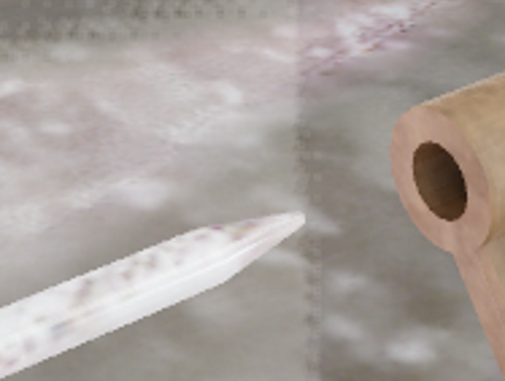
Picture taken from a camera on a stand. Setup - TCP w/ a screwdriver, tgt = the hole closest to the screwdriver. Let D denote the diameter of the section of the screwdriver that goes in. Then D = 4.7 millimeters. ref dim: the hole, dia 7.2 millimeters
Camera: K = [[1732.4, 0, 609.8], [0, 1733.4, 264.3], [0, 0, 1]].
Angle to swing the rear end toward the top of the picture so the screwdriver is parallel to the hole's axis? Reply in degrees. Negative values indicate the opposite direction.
0
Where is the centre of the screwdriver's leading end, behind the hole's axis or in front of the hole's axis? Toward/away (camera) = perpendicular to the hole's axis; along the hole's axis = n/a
Behind
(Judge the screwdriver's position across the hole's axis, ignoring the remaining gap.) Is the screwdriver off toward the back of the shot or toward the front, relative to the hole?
Toward the back
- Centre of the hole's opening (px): [439, 181]
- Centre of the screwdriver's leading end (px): [300, 217]
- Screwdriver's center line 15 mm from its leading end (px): [143, 282]
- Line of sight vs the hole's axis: 56°
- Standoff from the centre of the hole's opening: 12.3 mm
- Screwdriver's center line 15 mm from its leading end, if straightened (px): [144, 282]
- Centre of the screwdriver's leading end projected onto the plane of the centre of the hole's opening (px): [414, 171]
